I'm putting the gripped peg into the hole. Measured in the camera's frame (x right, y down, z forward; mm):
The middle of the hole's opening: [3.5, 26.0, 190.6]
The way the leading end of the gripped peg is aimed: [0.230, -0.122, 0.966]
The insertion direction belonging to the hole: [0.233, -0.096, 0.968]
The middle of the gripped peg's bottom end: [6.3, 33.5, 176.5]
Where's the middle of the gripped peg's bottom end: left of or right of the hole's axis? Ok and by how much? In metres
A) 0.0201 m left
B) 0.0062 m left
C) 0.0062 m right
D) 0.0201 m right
C
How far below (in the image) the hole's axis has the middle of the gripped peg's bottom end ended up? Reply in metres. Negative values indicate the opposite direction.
+0.0061
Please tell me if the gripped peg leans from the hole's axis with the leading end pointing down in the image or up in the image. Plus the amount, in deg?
Up, 2°
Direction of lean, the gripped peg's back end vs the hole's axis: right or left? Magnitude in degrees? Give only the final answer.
0°
